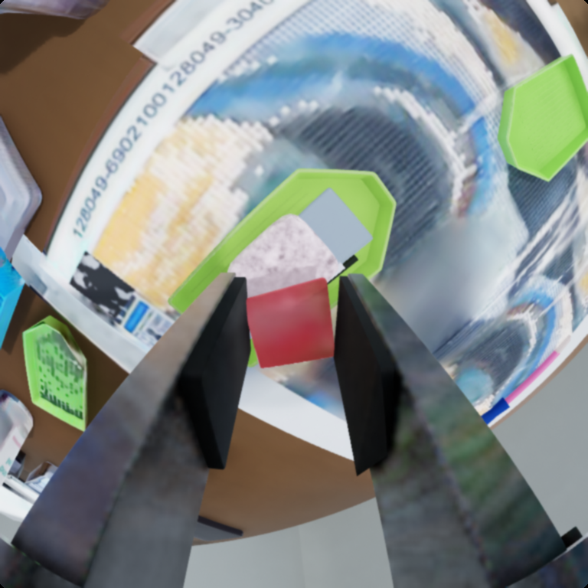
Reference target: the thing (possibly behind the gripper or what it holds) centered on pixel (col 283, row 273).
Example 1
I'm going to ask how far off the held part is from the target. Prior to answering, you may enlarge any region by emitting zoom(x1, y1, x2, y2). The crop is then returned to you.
zoom(170, 170, 380, 380)
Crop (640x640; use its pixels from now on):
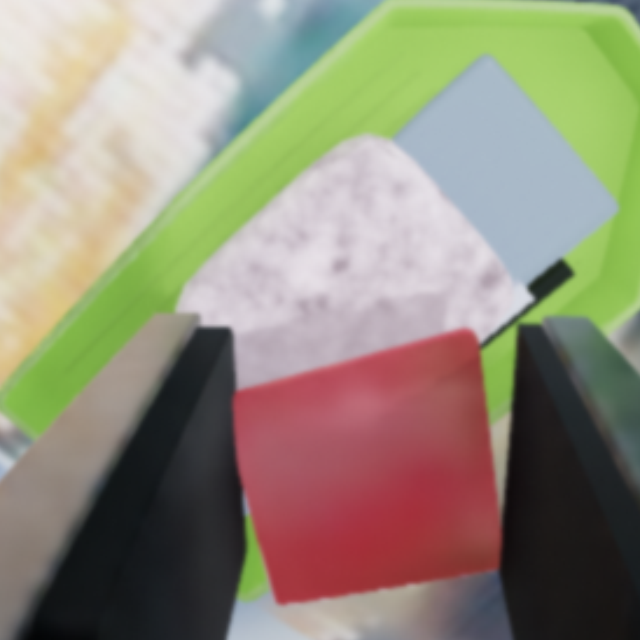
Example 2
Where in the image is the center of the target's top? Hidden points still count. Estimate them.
(346, 314)
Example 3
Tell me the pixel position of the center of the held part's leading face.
(368, 471)
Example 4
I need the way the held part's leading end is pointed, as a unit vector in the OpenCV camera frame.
[-0.01, -0.39, 0.92]
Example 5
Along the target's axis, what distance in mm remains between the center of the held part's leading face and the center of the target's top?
30.6 mm
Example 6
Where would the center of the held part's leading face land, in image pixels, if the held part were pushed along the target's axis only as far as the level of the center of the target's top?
(349, 330)
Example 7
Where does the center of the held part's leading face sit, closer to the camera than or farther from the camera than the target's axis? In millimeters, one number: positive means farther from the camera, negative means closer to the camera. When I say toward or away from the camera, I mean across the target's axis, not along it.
2.2
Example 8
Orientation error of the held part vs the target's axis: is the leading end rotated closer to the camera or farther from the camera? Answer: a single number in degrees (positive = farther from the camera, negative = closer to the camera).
5
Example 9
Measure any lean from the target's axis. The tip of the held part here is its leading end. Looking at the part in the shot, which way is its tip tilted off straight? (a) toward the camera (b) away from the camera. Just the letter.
b
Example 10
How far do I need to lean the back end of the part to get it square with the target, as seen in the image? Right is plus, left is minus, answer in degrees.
4°
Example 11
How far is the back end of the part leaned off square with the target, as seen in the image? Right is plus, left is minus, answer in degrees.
-4°
